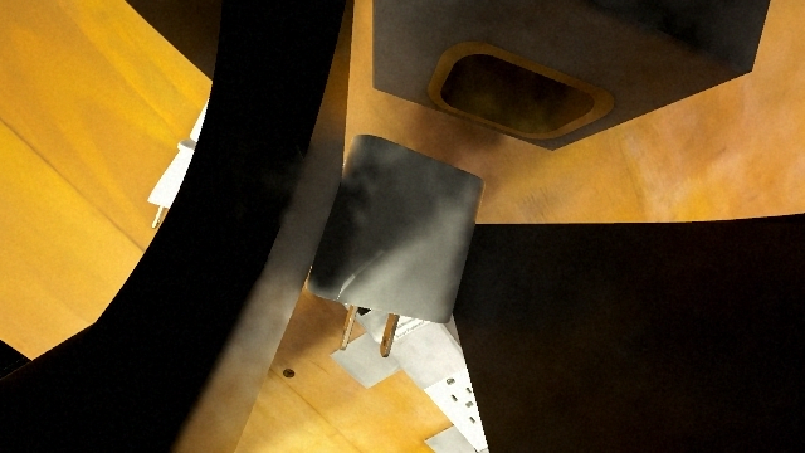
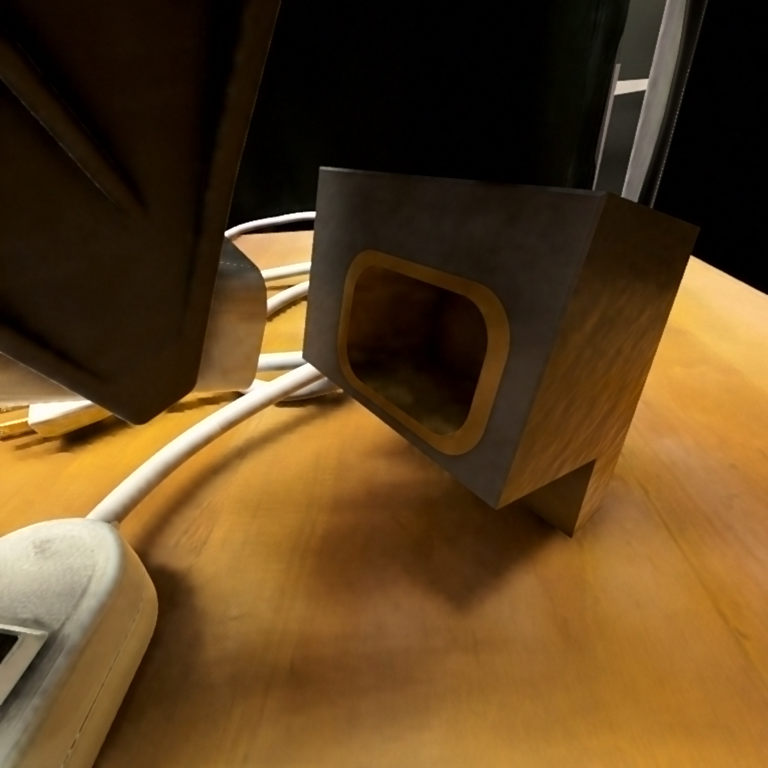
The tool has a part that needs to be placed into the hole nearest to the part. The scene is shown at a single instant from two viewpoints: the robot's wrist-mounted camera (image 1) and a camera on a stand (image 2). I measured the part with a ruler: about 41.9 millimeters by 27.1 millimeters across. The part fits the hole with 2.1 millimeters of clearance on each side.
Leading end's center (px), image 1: (415, 169)
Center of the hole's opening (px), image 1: (509, 101)
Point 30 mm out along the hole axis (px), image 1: (486, 185)
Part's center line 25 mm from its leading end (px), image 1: (393, 245)
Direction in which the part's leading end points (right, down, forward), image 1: [0.28, -0.96, 0.09]
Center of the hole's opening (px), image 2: (403, 345)
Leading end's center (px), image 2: (227, 304)
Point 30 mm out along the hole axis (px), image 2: (286, 355)
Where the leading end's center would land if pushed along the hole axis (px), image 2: (347, 304)
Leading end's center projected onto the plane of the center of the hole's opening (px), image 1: (443, 70)
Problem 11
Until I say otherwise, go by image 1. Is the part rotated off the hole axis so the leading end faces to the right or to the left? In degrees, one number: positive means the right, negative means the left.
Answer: 0
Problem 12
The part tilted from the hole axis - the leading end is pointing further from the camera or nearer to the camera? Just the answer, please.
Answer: Further
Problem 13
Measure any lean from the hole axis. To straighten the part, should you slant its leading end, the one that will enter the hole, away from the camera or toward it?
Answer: toward
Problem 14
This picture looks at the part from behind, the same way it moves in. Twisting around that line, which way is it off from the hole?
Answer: Clockwise.
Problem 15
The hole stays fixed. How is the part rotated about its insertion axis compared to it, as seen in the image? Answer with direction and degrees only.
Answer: clockwise 8 degrees
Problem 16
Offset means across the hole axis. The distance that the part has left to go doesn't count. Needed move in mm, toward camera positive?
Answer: -9.2 mm
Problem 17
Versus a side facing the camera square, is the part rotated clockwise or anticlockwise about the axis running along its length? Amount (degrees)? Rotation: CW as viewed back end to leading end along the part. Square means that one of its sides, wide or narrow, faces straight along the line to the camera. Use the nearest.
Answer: 14° clockwise
